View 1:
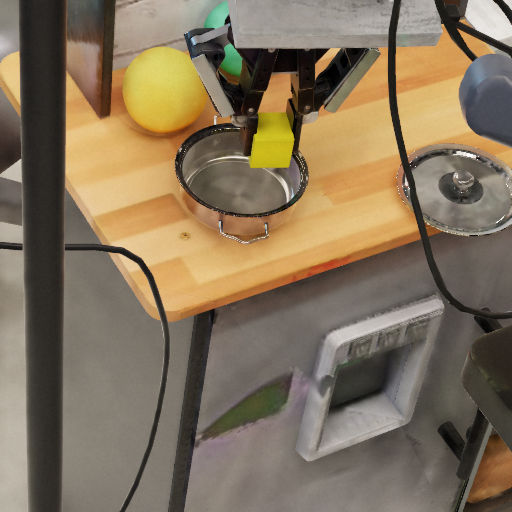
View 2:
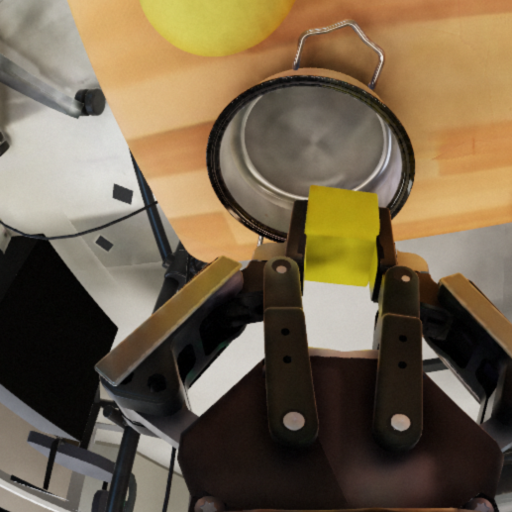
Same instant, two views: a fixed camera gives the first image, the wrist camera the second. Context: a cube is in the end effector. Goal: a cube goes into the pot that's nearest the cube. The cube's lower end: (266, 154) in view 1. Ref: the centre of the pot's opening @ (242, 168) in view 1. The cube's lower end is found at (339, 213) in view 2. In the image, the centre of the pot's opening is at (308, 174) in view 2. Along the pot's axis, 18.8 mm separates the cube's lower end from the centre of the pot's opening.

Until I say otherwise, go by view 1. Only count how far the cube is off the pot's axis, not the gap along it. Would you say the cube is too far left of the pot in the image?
No
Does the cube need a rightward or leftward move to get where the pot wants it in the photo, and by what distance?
Leftward, 16 mm
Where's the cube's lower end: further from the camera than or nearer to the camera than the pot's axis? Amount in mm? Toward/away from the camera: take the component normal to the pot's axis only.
Nearer, 1 mm
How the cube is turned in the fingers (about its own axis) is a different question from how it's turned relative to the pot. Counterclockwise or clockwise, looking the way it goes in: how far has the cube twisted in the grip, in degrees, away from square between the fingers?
clockwise, 3 degrees
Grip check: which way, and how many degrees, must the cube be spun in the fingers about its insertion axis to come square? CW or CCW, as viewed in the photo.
CCW 3°
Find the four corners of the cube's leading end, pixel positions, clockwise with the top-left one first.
(244, 140), (283, 140), (289, 168), (250, 168)
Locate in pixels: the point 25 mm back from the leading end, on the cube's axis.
(271, 129)
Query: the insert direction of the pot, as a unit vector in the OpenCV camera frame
[-0.12, 0.68, 0.72]
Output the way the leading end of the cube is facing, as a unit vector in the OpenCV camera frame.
[-0.12, 0.67, 0.73]
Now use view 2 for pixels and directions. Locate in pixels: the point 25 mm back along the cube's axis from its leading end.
(338, 254)
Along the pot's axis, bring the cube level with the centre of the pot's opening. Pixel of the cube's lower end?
(340, 187)
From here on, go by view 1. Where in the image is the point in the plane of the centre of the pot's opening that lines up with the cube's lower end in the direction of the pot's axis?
(263, 172)
